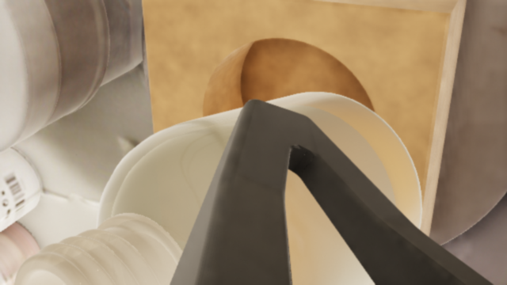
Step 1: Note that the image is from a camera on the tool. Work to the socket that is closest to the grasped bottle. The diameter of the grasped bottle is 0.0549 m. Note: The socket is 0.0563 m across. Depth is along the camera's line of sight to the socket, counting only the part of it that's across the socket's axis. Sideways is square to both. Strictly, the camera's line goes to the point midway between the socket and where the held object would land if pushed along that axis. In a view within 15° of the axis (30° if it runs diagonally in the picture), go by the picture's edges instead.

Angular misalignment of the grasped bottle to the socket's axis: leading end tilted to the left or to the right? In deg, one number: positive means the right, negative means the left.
+17

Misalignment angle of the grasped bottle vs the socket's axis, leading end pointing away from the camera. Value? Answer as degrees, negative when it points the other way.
+1
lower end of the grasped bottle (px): (330, 189)
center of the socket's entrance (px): (285, 129)
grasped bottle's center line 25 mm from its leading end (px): (276, 217)
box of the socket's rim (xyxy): [202, 38, 378, 211]
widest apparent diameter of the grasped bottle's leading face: 198 px
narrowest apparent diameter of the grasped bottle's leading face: 161 px
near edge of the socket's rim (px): (336, 58)
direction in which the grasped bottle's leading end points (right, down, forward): [0.61, -0.20, 0.77]
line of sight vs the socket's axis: 32°
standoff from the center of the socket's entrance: 16.3 mm
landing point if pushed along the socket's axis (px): (346, 163)
